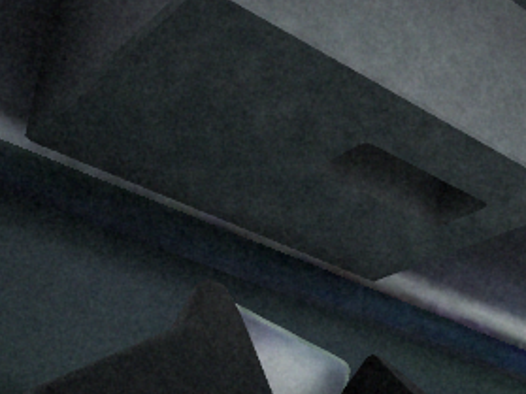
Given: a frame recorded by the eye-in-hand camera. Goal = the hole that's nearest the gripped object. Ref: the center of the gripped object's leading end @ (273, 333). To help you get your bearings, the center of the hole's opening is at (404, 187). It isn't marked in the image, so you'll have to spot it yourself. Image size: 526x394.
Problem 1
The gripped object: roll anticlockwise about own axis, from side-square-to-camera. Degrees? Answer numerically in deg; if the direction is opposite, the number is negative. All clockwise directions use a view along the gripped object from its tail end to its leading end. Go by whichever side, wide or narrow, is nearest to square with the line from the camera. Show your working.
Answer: Across its leading end, its midline runs from (203, 297) to (339, 367)
Square to the camera, that would run from (195, 306) to (351, 360)
So it's rolled about 24° clockwise
=> -24
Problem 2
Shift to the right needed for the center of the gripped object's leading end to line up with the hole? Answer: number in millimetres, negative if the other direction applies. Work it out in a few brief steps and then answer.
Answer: Leading end at (273, 333), hole at (404, 187)
Gap along the axis ≈ 31.5 mm
Pushed straight in, it lands at (294, 146)
Its miss has a component of 112.7 px to the left
Scale that way ≈ 6.13 px/mm
Offset = 112.7 / 6.13 = 18.4 mm
=> 18.4
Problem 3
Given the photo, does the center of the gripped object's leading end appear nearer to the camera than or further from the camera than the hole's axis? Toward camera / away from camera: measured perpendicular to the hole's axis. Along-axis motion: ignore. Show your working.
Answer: Leading end at (273, 333), hole at (404, 187)
Gap along the axis ≈ 31.5 mm
Pushed straight in, it lands at (294, 146)
Its miss has a component of 30.9 px nearer to the camera
Scale that way ≈ 3.05 px/mm
Offset = 30.9 / 3.05 = 10.1 mm
=> nearer
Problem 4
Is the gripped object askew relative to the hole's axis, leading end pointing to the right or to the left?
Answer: right
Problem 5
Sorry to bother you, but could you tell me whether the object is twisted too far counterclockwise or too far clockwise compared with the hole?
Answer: Counterclockwise
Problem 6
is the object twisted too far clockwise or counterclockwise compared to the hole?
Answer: counterclockwise
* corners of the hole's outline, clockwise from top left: (314, 169), (366, 140), (490, 205), (437, 227)
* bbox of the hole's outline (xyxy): [314, 140, 490, 227]
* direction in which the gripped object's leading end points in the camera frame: [0.29, -0.89, 0.35]
